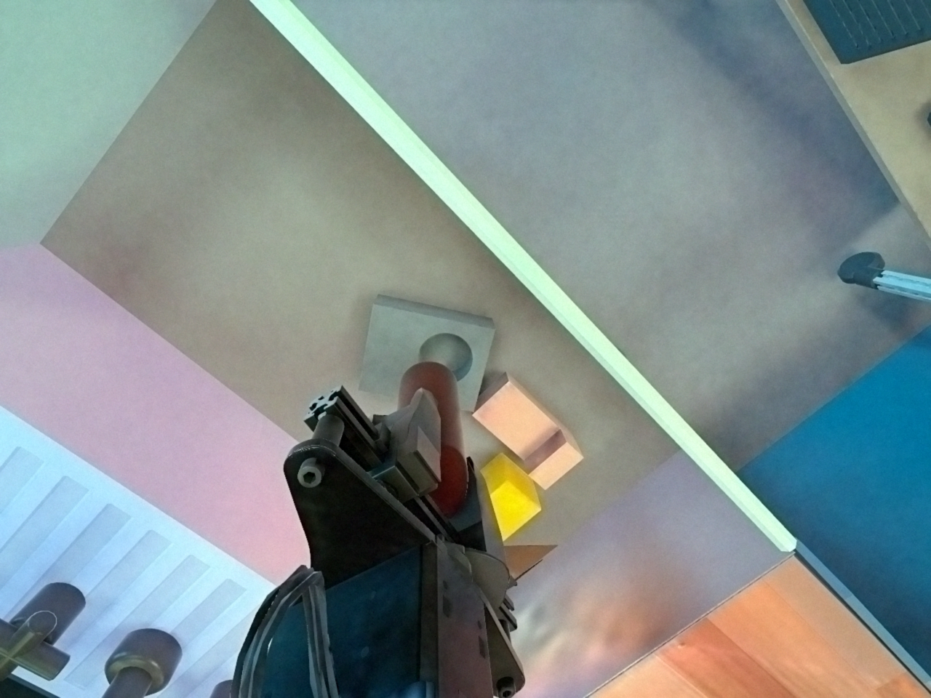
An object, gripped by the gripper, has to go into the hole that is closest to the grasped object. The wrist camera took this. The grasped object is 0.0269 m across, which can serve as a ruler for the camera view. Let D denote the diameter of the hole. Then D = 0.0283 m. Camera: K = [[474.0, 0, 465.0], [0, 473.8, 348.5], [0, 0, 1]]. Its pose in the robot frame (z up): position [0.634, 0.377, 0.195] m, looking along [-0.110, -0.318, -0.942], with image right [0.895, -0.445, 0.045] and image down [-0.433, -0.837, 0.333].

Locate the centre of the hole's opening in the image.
[445, 359]
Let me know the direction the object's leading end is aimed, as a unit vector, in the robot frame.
[0.01, 0.07, -1.00]
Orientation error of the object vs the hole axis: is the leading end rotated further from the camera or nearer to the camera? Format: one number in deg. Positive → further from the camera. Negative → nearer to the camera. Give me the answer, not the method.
-3.8
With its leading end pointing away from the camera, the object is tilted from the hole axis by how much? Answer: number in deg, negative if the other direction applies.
-3.8
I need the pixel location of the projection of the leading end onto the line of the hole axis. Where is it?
[445, 379]
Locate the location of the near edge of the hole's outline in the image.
[446, 332]
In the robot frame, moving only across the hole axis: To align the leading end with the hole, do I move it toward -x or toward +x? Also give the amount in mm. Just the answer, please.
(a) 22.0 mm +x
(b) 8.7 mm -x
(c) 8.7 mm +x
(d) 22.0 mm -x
c
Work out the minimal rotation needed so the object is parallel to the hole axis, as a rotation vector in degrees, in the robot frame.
[-4, 0, 0]
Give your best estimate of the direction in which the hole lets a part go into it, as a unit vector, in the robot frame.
[0.00, 0.00, -1.00]
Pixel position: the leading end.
[428, 386]
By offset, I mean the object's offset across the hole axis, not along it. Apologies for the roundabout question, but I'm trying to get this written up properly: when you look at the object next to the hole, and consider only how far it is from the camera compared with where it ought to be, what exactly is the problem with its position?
It's too far from the camera
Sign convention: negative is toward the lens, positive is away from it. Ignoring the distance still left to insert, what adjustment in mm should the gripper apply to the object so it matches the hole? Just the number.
-4.1
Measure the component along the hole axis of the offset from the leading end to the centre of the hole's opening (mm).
26.4 mm
